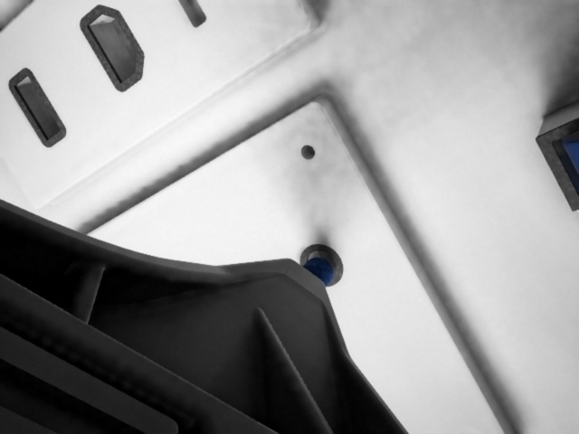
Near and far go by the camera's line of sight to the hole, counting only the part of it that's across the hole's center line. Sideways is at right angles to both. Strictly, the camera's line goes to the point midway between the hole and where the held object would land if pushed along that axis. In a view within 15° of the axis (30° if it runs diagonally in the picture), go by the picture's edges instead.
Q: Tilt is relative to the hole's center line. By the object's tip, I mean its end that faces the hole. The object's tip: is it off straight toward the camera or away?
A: Away, by 8°.
